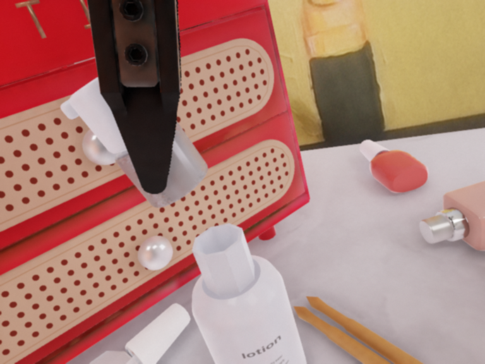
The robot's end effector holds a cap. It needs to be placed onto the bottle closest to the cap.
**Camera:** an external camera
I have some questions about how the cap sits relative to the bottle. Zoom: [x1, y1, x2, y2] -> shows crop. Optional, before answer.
[130, 120, 280, 270]
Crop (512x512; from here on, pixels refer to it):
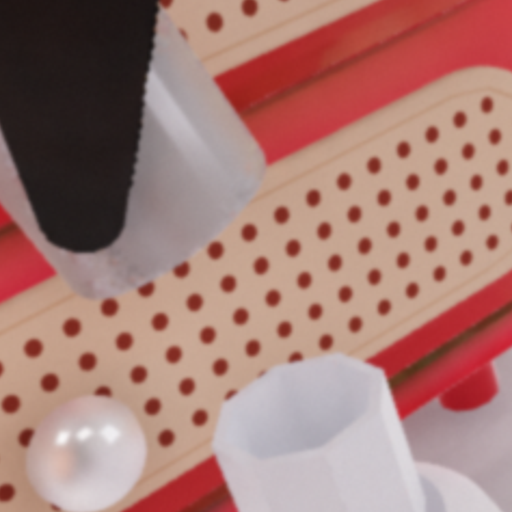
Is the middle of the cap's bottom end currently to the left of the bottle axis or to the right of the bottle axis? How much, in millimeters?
left, 5.6 mm
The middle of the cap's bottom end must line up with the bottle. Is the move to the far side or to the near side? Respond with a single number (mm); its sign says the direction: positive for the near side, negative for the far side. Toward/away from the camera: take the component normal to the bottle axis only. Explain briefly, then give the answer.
Bottom at (173, 225), bottle at (298, 407)
Gap along the axis ≈ 21.4 mm
Pushed straight on, it lands at (236, 385)
Its miss has a component of 43.2 px to the far side
Scale that way ≈ 4.67 px/mm
Offset = 43.2 / 4.67 = 9.3 mm
=> 9.3
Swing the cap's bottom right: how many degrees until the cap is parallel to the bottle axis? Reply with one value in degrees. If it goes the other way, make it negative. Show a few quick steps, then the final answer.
Bottom at (173, 225)
10 mm back along its center line: (118, 152)
If it were straight, that would be at (140, 142)
The difference has a component of 24.9 px left
At about 9.75 px/mm, that's 24.9 / 9.75 = 2.6 mm
Its tail end leans asin(2.6 / 10) = 15° that way, so its bottom points right
=> -15
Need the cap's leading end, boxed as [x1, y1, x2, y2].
[76, 153, 271, 305]
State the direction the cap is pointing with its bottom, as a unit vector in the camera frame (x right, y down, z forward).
[0.51, 0.76, 0.40]
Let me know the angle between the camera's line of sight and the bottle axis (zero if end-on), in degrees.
58°
